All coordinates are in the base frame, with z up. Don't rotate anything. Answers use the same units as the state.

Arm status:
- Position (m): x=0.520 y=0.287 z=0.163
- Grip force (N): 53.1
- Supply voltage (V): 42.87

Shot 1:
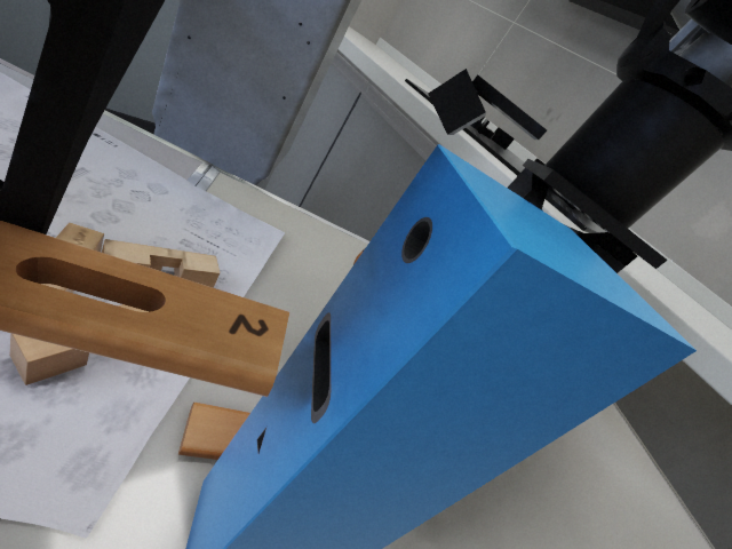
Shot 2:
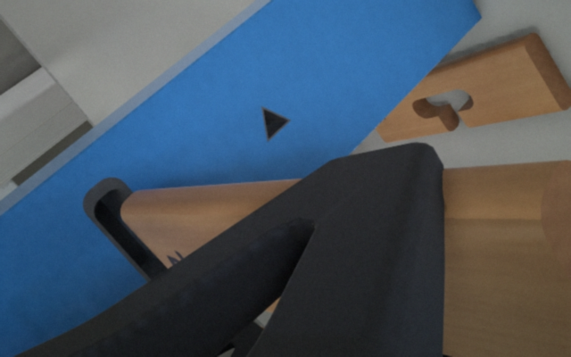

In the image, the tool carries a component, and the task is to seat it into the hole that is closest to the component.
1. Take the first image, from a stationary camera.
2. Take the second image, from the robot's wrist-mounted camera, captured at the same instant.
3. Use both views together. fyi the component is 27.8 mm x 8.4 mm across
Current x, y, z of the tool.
x=0.520 y=0.287 z=0.163
